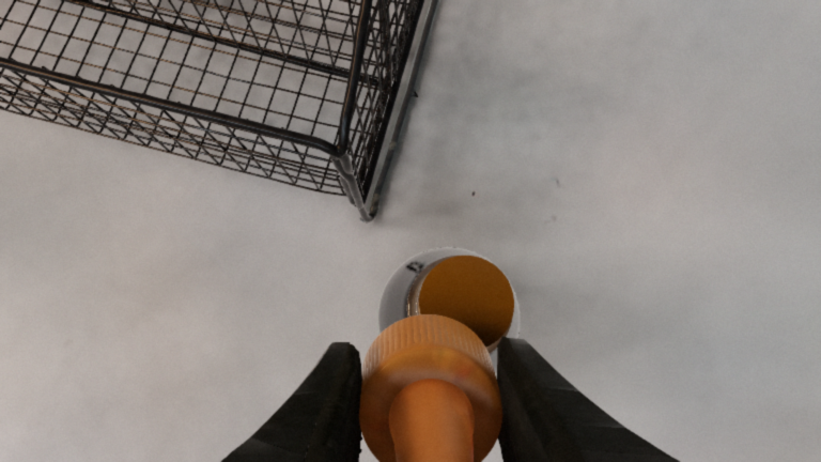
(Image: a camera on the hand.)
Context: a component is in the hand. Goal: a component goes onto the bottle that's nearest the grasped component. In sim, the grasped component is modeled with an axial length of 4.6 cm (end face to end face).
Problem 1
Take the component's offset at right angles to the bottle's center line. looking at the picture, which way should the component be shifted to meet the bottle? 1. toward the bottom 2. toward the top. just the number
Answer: 2

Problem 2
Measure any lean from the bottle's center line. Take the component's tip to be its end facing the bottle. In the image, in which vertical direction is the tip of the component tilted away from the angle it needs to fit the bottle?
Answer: Up

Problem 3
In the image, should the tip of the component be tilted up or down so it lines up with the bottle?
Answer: down

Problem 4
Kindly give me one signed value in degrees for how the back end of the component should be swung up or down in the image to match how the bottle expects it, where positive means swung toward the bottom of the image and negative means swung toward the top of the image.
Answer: -21°

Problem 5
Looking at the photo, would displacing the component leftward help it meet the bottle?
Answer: No

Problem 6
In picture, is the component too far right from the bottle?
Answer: No

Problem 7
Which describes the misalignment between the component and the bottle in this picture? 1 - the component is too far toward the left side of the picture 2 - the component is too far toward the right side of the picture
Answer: 1
